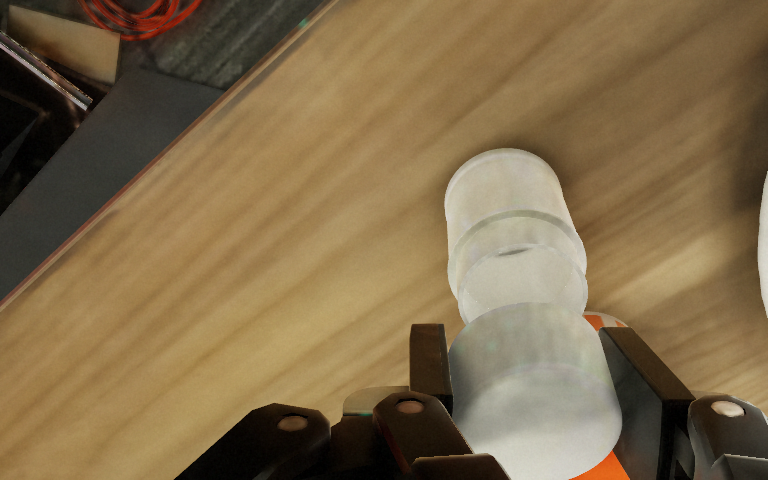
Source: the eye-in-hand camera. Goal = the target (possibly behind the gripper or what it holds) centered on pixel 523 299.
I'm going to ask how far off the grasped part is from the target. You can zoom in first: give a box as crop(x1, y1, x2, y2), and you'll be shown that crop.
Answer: crop(380, 200, 660, 480)
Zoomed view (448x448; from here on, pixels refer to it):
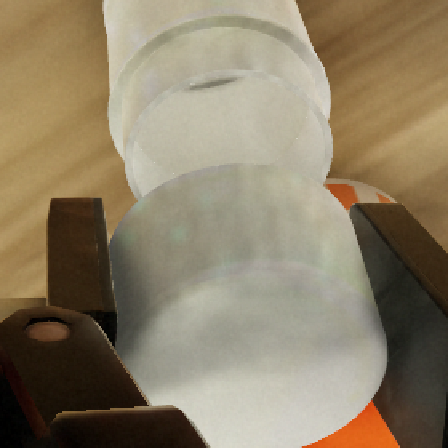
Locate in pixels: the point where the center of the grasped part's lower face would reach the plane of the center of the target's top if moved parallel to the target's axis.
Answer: (213, 175)
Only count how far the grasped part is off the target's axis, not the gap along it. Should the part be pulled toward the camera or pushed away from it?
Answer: pulled
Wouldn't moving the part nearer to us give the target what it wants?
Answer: Yes
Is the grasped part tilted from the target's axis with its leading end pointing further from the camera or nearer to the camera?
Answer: Nearer
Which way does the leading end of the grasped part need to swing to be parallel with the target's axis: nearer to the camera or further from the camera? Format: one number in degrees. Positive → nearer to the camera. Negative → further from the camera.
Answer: -4
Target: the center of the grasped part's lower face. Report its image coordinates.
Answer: (229, 258)
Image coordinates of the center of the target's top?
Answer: (228, 159)
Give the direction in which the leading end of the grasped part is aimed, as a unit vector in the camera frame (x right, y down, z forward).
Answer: [0.00, -0.58, 0.81]
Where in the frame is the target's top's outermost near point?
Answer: (211, 73)
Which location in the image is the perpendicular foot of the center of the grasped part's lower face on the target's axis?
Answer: (247, 241)
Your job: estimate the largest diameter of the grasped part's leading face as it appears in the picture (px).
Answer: 250
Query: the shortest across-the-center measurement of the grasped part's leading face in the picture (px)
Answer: 177
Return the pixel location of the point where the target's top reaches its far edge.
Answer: (245, 238)
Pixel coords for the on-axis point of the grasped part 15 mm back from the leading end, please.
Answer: (247, 345)
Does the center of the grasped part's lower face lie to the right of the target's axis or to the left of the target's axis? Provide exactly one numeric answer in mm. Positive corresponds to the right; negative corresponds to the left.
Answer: -2.6
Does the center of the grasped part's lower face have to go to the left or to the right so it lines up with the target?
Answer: Right
